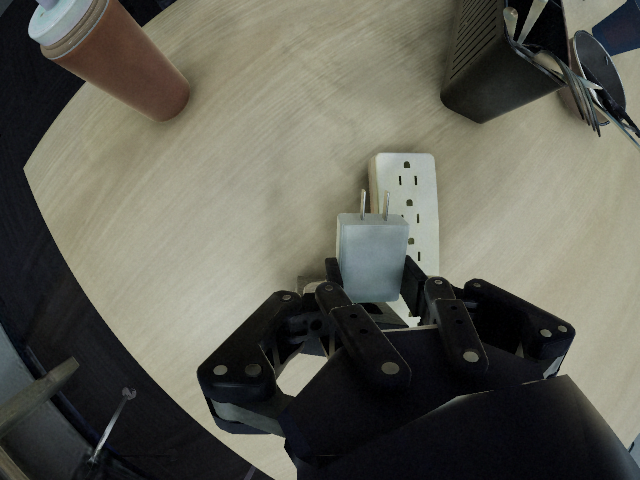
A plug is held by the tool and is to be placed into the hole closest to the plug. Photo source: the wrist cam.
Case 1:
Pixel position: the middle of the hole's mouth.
(349, 305)
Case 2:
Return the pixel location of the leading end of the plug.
(366, 293)
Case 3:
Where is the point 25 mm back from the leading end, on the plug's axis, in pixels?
(370, 257)
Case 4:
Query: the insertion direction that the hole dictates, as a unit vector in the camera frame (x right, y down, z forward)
[-0.19, 0.98, 0.07]
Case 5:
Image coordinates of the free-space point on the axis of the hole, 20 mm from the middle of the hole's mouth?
(356, 273)
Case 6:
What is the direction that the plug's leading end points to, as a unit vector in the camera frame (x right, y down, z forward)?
[-0.02, 0.92, 0.38]
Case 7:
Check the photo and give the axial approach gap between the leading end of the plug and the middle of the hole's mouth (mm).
8.7
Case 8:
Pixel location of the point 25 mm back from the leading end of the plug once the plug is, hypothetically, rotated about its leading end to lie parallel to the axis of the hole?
(374, 254)
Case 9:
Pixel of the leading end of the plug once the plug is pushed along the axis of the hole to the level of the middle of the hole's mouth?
(363, 307)
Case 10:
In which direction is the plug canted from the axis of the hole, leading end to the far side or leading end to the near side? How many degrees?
19.9° to the far side
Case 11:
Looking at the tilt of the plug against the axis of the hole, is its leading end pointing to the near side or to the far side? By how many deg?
19.9° to the far side
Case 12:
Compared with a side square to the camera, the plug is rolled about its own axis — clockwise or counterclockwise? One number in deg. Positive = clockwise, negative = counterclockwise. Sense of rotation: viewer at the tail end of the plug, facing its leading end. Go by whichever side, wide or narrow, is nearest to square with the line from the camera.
-15.0
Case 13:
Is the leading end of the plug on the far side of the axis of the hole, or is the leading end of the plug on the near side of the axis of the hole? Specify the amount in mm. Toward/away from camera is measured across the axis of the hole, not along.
Hard to tell from this view: somewhere between 1.0 mm to the far side and 11.0 mm to the far side. I'd look again from closer, or from another side.
